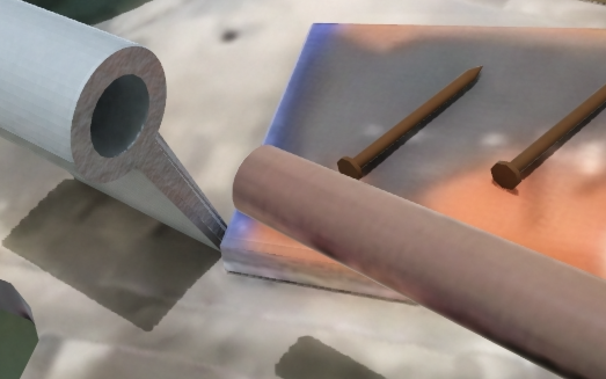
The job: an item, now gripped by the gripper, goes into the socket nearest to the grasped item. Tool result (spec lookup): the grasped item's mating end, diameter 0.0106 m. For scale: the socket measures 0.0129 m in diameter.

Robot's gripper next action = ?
Tilt the item's tail end 4° away from the camera, pivoting on its leading end. Then slide it straight in.
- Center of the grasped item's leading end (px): [250, 176]
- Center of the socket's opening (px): [120, 116]
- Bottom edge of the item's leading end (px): [235, 209]
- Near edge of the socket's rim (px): [95, 105]
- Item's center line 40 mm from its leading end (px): [532, 305]
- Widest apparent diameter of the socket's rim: 88 px
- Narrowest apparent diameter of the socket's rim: 52 px
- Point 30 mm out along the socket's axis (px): [285, 188]
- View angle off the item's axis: 57°
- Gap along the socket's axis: 24.6 mm
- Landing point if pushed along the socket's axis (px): [119, 118]
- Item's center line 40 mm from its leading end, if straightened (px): [540, 303]
